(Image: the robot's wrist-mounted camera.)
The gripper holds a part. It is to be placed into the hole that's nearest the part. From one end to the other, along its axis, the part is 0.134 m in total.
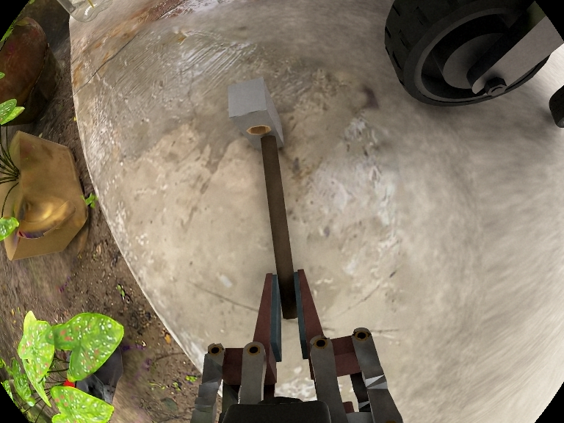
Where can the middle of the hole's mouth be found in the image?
(258,130)

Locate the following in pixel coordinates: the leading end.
(268,138)

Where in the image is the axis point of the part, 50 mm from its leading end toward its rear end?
(276,202)

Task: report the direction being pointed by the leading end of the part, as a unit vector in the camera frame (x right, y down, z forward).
[-0.13, -0.99, 0.09]

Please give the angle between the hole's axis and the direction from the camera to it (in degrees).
64°

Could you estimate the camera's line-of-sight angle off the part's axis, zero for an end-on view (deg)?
66°

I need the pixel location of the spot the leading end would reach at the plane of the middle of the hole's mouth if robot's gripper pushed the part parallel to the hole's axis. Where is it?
(267,134)

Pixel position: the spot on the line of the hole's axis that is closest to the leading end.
(259,134)

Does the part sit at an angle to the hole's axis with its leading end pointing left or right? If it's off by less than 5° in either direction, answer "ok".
ok

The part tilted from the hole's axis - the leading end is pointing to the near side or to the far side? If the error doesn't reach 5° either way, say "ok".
ok

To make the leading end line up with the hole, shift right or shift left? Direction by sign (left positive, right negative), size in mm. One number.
6

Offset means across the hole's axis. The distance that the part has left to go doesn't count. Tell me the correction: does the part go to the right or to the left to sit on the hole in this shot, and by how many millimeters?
To the left, 6 millimeters

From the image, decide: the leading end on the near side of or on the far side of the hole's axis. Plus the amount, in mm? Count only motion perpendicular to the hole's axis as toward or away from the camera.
far side, 9 mm

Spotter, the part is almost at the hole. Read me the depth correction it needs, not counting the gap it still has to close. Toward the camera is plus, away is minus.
+9 mm
